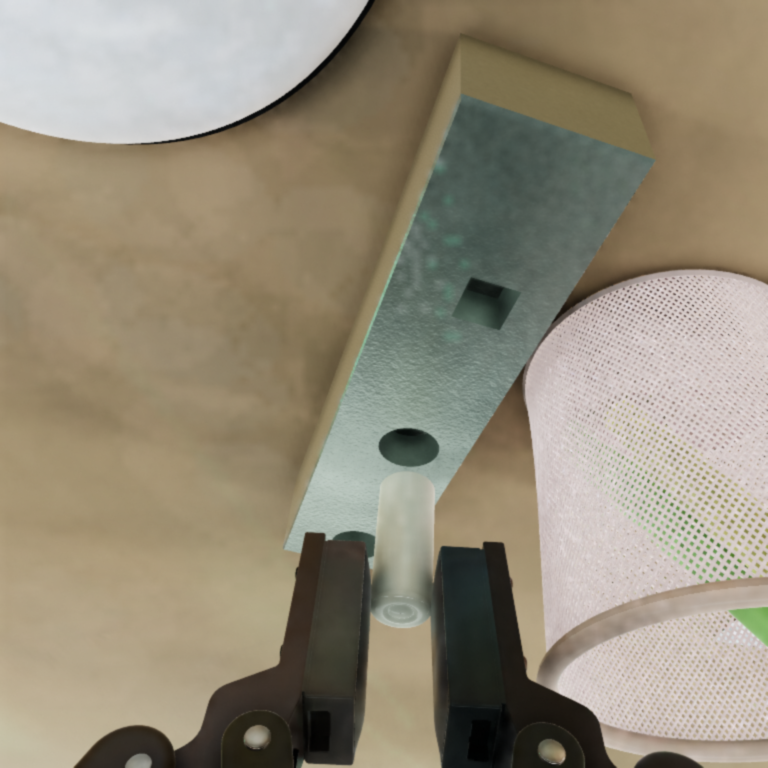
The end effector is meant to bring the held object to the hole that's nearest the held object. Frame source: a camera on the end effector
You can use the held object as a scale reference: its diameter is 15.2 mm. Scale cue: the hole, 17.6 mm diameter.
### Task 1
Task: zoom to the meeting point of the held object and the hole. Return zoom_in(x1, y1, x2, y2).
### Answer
zoom_in(210, 400, 560, 750)
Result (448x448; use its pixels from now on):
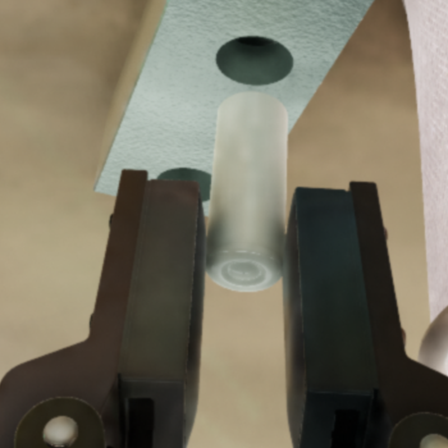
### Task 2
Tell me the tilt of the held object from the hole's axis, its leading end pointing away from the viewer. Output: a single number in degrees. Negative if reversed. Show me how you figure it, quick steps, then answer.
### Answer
If it were straight, the held object would be seen about 54° from end-on
It's seen about 49° from end-on
Its rear end leans 54 - 49 = 5° toward the viewer, so its leading end points away from the viewer
Answer: 5
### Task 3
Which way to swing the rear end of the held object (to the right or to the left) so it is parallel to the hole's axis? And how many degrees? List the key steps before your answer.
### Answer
Leading end at (252, 113)
30 mm back along its center line: (246, 232)
If it were straight, that would be at (244, 239)
The difference has a component of 0.9 px to the right
At about 5.14 px/mm, that's 0.9 / 5.14 = 0.2 mm
Its rear end leans asin(0.2 / 30) = 0° that way
Answer: 0°
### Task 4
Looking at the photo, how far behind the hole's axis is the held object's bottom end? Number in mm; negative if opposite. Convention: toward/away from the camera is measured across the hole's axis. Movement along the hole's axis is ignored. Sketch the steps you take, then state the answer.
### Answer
Leading end at (252, 113), hole at (254, 61)
Gap along the axis ≈ 13.3 mm
Pushed straight in, it lands at (255, 66)
Its miss has a component of 4.8 px away from the viewer
Scale that way ≈ 2.77 px/mm
Offset = 4.8 / 2.77 = 1.7 mm
Answer: 1.7
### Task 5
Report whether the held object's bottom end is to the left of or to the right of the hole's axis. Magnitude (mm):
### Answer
0.3 mm right
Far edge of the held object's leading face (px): (251, 136)
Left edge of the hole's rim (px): (215, 58)
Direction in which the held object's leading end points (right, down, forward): [0.07, -0.65, 0.75]
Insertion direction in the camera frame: [0.07, -0.72, 0.69]
